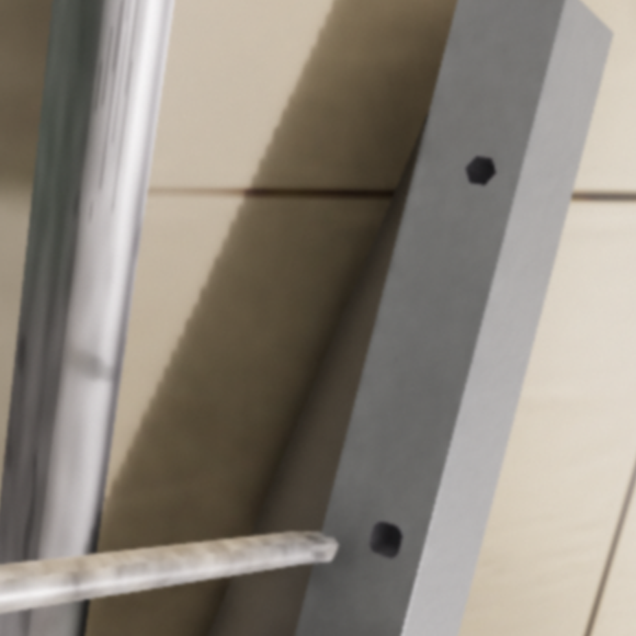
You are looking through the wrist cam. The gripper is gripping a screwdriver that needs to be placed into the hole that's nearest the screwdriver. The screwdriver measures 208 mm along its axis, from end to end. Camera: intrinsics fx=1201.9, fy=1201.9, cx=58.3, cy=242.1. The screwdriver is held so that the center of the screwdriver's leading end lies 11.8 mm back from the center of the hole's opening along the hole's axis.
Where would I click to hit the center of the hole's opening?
(385,539)
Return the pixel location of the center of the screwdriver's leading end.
(335,545)
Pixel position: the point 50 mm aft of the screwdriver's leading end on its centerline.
(188,564)
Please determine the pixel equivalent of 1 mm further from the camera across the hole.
5.0
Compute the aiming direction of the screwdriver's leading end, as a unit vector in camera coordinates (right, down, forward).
[0.62, 0.14, 0.77]
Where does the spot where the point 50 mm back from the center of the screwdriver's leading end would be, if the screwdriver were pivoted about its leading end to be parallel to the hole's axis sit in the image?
(184,560)
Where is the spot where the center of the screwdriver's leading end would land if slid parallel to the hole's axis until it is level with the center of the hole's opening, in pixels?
(363,542)
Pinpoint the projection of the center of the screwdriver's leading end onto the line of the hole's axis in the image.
(357,542)
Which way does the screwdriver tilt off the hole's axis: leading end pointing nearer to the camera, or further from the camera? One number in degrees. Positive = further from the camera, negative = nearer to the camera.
1
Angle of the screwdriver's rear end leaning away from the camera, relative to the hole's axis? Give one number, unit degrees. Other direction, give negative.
-1
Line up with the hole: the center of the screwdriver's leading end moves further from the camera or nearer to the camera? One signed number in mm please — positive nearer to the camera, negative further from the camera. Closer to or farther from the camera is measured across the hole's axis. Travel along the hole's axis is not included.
4.5
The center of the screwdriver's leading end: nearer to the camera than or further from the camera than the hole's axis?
further
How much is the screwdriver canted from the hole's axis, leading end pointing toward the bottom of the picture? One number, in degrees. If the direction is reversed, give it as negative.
-1
